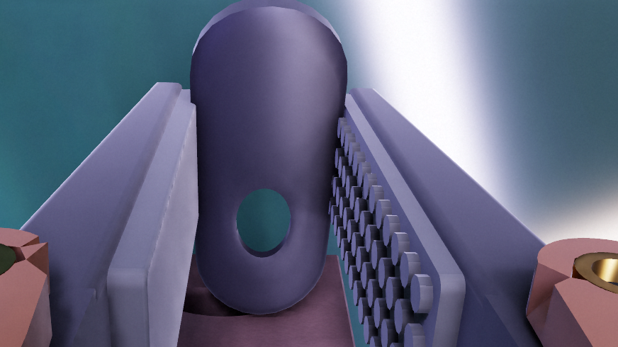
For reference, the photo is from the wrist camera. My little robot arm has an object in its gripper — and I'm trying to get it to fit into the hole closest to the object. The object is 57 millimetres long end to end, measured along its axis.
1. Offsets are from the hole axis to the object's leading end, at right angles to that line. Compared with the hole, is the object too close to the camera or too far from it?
Too close
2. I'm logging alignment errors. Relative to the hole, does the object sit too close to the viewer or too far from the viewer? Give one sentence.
It sits too close to the viewer.
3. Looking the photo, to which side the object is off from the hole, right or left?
Right
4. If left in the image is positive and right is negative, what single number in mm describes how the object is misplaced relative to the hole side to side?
-6 mm
